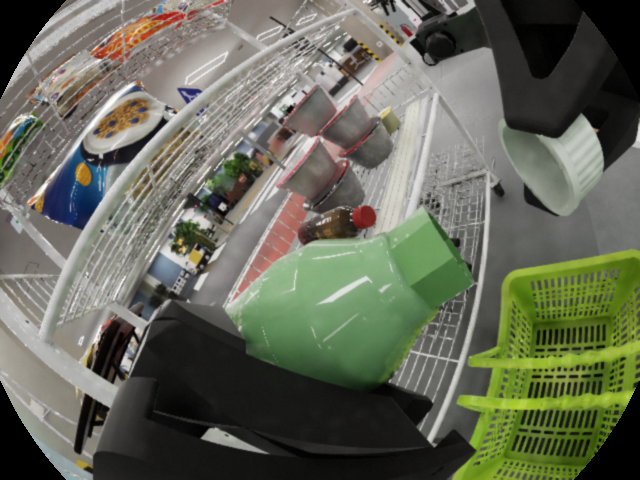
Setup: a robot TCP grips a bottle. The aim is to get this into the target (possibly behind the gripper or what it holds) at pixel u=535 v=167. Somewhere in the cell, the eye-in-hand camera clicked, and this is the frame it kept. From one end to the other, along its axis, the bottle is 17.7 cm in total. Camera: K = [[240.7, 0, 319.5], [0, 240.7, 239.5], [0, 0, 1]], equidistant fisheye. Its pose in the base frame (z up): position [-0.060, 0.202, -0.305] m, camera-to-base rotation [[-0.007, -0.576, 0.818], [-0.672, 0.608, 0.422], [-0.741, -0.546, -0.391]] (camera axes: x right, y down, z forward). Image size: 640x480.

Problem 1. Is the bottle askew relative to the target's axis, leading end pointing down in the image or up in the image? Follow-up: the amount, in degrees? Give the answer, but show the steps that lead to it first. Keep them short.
Leading end at (451, 245)
50 mm back along its center line: (326, 324)
If it were straight, that would be at (324, 324)
The difference has a component of 0.4 px down in the image
At about 2.76 px/mm, that's 0.4 / 2.76 = 0.1 mm
Its back end leans asin(0.1 / 50) = 0° that way
=> 0 degrees
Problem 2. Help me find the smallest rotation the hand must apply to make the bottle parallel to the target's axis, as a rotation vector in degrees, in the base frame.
[1, 0, 1]
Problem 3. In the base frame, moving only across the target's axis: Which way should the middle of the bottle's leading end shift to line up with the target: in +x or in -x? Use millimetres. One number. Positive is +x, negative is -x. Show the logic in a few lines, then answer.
Move down in the image ≈ -1.9 mm, along [-0.72, 0.04, -0.69]
Move away from the camera ≈ 1.0 mm, along [0.69, -0.02, -0.72]
x: -1.9 × -0.72 + 1.0 × 0.69 = 2.1 mm
=> 2.1
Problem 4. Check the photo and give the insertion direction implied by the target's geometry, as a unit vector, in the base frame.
[-0.05, -1.00, -0.01]
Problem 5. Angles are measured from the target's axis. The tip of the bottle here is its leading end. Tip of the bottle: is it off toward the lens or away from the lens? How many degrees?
Toward the lens, 2°
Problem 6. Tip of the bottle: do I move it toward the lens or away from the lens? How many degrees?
Away from the lens, 2°
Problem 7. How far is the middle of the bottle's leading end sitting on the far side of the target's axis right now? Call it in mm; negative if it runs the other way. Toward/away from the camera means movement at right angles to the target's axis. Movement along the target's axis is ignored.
-1.0
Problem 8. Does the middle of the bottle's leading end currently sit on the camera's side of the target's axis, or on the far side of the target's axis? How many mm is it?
1.0 mm to the camera's side
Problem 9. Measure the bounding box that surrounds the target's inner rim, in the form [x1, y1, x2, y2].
[502, 123, 569, 209]
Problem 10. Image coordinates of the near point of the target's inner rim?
(551, 151)
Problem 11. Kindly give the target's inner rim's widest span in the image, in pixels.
102
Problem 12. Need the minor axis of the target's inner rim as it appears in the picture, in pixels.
37
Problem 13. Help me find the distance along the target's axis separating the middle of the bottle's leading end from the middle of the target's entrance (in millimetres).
34.3
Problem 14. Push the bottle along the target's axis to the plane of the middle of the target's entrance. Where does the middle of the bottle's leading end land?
(540, 171)
